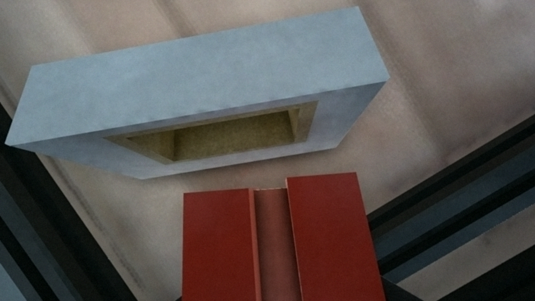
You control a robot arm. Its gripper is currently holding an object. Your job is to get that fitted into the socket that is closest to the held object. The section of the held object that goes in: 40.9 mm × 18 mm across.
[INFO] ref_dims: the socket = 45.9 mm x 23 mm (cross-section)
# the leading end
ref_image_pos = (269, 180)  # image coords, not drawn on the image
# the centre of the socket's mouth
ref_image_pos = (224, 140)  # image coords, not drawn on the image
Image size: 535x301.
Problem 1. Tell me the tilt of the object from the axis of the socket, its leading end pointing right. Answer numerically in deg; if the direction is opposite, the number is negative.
2
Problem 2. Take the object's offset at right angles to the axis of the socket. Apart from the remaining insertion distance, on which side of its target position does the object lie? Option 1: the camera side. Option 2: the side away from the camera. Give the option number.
1
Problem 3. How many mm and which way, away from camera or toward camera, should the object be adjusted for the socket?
4.0 mm away from the camera.
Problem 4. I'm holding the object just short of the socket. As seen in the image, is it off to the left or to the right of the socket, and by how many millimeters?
To the right, 11.9 mm
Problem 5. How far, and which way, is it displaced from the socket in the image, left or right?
11.9 mm right
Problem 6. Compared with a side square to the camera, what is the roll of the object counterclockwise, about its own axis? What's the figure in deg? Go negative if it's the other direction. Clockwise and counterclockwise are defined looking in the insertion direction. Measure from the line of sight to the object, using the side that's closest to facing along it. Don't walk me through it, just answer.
4
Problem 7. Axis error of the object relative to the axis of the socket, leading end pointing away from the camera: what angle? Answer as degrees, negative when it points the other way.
-9
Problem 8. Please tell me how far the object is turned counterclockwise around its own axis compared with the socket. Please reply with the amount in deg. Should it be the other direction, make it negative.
1
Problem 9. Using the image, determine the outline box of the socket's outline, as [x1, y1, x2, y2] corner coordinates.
[125, 108, 299, 161]
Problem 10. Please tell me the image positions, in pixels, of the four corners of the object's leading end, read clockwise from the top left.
(183, 188), (356, 170), (334, 174), (211, 187)
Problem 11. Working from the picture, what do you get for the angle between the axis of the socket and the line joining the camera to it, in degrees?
66°
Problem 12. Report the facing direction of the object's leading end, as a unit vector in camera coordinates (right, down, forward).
[-0.10, -0.98, 0.19]
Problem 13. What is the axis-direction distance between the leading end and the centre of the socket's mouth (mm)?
15.3 mm
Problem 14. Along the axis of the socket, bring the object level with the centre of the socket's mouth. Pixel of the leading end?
(262, 130)
